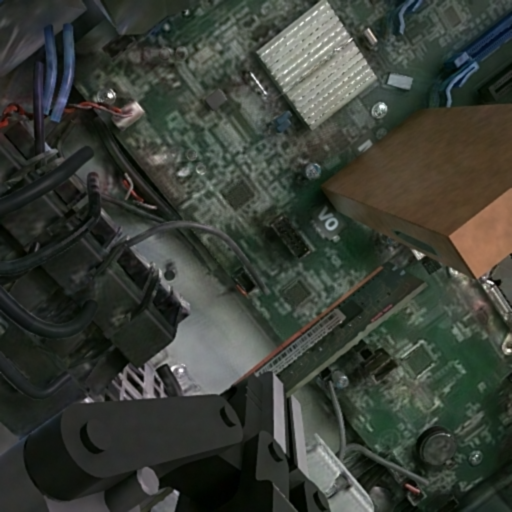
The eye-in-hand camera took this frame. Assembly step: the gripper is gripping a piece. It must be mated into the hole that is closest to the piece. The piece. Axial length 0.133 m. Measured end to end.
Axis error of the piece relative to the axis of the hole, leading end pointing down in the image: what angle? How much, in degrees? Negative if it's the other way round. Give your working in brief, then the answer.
Leading end at [406, 272]
30 mm back along its center line: [334, 329]
If it were straight, that would be at [333, 328]
The difference has a component of 1.6 px down in the image
At about 3.09 px/mm, that's 1.6 / 3.09 = 0.5 mm
Its tail end leans asin(0.5 / 30) = 1° that way, so its leading end points up in the image
Final answer: -1
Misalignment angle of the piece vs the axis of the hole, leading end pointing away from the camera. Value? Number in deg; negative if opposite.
0
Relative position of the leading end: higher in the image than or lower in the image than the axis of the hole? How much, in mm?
6.3 mm lower
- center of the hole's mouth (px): [413, 241]
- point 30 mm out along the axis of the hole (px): [342, 297]
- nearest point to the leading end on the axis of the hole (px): [392, 257]
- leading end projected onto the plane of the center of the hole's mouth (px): [427, 255]
